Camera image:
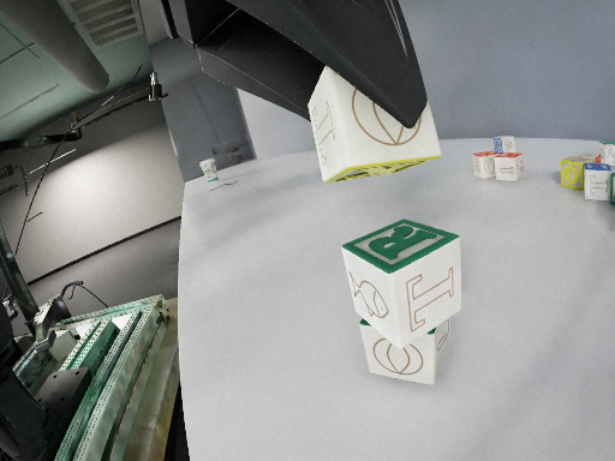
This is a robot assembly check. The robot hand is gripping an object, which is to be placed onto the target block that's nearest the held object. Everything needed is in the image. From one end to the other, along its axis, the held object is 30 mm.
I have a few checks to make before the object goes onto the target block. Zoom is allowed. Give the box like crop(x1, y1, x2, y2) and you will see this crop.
crop(220, 20, 500, 300)
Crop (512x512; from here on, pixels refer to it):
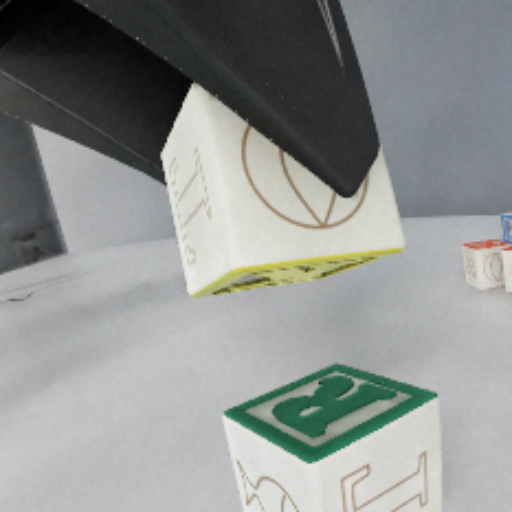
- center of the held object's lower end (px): [290, 276]
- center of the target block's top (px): [326, 401]
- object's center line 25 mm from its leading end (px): [259, 140]
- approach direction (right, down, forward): [0.26, 0.91, 0.31]
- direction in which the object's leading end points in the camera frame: [0.19, 0.98, 0.06]
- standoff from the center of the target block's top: 23.6 mm
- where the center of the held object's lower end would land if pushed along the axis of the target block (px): [314, 401]

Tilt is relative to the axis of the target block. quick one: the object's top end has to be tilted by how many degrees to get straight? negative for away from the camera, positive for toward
+16°

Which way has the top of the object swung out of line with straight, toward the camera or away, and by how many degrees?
Away from the camera, 16°

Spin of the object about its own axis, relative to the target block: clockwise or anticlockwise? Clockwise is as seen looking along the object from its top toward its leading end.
clockwise

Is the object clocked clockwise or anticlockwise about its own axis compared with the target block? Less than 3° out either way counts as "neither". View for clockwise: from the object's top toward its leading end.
clockwise

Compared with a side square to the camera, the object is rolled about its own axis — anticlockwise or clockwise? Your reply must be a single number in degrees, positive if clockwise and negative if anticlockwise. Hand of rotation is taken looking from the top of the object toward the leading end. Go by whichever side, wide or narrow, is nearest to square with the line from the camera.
-25
